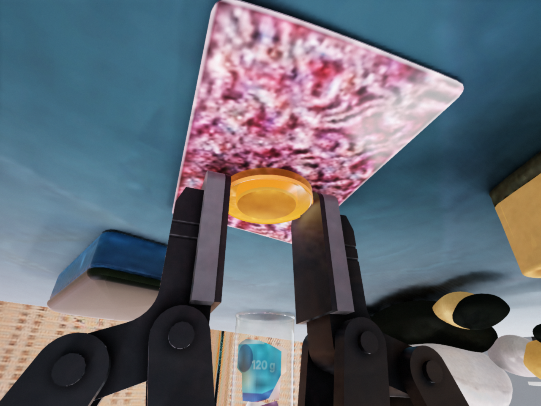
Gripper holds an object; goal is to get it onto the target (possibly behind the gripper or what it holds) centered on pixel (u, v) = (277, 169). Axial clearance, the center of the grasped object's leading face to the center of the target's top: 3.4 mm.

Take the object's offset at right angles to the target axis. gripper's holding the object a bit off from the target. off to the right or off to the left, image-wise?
to the left

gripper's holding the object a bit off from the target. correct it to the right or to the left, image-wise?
to the right

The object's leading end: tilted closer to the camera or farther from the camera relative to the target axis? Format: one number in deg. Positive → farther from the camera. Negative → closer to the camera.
-0.9

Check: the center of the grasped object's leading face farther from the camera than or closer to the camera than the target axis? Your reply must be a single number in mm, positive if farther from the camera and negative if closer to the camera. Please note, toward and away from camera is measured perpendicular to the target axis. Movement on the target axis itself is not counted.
+7.9

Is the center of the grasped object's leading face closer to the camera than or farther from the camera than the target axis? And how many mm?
Farther, 7.9 mm

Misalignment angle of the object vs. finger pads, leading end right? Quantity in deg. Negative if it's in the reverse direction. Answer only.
-0.1

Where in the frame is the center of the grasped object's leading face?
(266, 191)

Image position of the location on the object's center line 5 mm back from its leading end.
(266, 205)

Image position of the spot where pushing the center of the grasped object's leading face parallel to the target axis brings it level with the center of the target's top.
(267, 183)

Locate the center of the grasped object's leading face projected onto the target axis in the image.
(277, 178)
